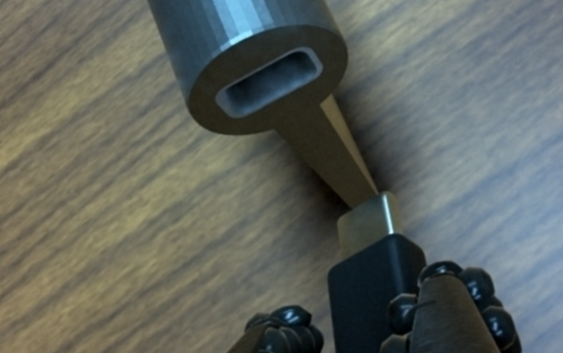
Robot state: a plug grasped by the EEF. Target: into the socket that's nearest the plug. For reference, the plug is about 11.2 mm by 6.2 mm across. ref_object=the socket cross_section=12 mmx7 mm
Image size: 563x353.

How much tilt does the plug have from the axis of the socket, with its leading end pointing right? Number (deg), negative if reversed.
12

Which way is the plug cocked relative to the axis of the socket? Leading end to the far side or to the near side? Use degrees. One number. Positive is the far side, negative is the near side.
14

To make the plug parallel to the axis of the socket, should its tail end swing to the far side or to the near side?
Far side

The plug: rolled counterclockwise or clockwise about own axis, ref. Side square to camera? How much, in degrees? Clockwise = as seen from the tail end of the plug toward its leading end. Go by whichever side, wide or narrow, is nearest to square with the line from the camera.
Counterclockwise, 33°

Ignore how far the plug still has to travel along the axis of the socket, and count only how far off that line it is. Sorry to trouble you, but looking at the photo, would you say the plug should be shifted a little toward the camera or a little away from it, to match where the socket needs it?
toward

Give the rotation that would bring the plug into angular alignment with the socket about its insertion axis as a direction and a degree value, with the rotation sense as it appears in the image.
clockwise 18 deg

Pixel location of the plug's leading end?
(365, 205)

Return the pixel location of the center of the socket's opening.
(269, 83)

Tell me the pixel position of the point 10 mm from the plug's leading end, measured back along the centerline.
(376, 273)

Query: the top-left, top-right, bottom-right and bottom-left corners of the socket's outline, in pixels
(216, 93), (302, 46), (321, 73), (238, 118)

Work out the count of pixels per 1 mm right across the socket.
8.1

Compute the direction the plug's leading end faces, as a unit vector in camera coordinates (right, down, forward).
[-0.05, -0.74, 0.67]

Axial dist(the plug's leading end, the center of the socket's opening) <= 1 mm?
No

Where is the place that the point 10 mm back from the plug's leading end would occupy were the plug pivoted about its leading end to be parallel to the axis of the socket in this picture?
(398, 277)

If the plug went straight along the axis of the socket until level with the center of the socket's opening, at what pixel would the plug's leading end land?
(313, 91)
